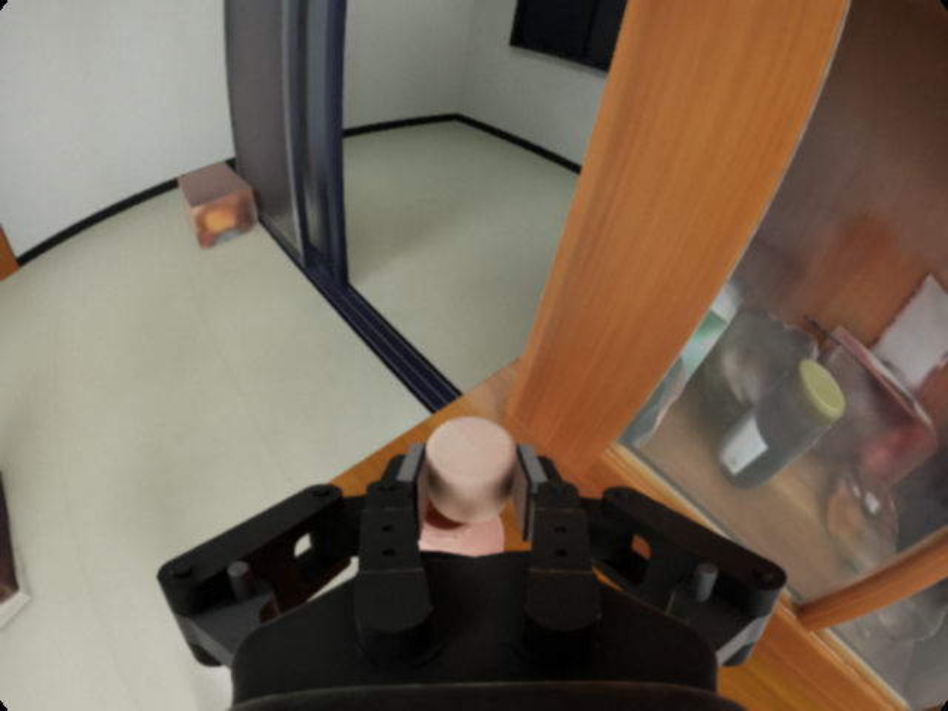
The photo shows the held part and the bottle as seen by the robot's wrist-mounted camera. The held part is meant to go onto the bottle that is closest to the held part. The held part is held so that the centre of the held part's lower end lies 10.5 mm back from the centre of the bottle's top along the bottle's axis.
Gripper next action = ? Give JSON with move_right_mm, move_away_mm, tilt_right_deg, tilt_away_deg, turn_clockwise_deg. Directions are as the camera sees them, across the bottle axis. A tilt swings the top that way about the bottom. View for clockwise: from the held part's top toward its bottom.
{"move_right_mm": -8.2, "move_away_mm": -4.2, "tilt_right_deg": 9, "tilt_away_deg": -8, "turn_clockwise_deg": 0}
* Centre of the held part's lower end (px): [470, 488]
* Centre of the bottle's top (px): [446, 500]
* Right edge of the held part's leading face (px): [510, 495]
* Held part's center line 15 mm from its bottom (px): [470, 466]
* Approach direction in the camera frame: [-0.14, 0.67, 0.73]
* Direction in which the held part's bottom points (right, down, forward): [-0.03, 0.79, 0.61]
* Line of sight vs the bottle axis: 22.0 degrees
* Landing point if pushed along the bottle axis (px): [467, 497]
